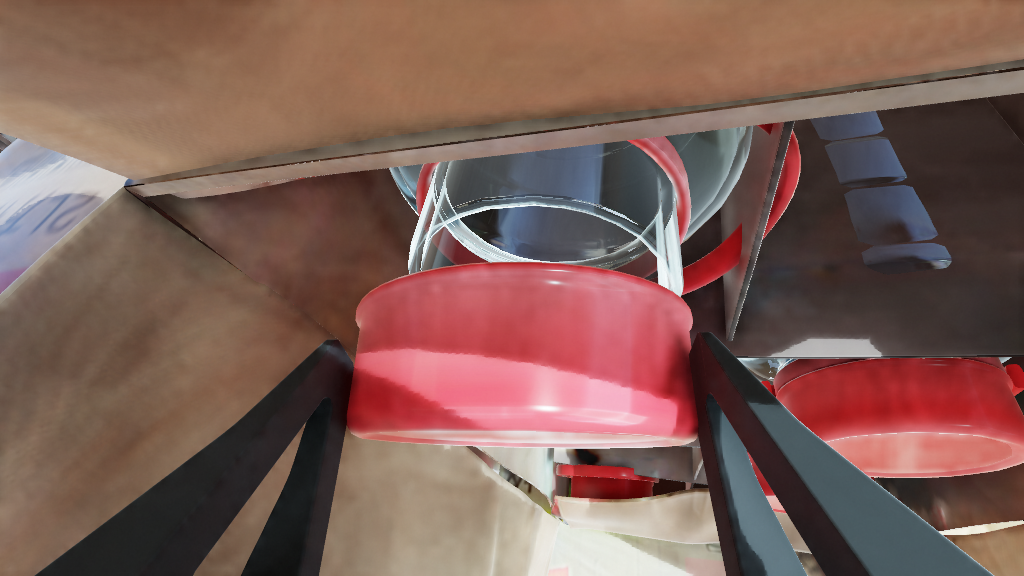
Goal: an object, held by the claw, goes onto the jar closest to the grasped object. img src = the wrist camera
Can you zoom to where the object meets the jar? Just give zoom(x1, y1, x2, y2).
zoom(280, 66, 790, 576)
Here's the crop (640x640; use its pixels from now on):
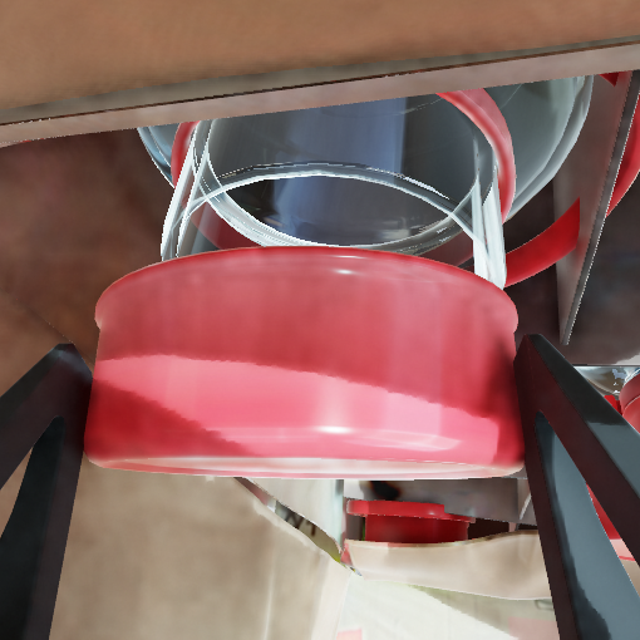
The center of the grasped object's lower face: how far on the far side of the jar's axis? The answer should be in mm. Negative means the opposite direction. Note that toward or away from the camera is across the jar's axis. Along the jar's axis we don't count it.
-0.7
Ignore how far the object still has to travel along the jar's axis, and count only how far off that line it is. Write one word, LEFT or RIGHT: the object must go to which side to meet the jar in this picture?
RIGHT
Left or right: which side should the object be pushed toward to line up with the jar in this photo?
right
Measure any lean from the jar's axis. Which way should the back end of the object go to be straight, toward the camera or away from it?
Toward the camera, by 10.6°.
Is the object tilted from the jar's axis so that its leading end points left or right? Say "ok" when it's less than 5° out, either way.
Left
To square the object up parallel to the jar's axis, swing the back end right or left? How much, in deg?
Left, 6.5°
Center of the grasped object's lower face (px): (304, 330)
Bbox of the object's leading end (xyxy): [96, 244, 516, 373]
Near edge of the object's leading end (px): (316, 244)
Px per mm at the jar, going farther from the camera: 1.8
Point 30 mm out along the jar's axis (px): (315, 383)
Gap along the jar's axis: 15.3 mm
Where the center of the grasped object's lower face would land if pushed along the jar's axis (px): (310, 284)
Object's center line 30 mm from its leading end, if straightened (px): (289, 437)
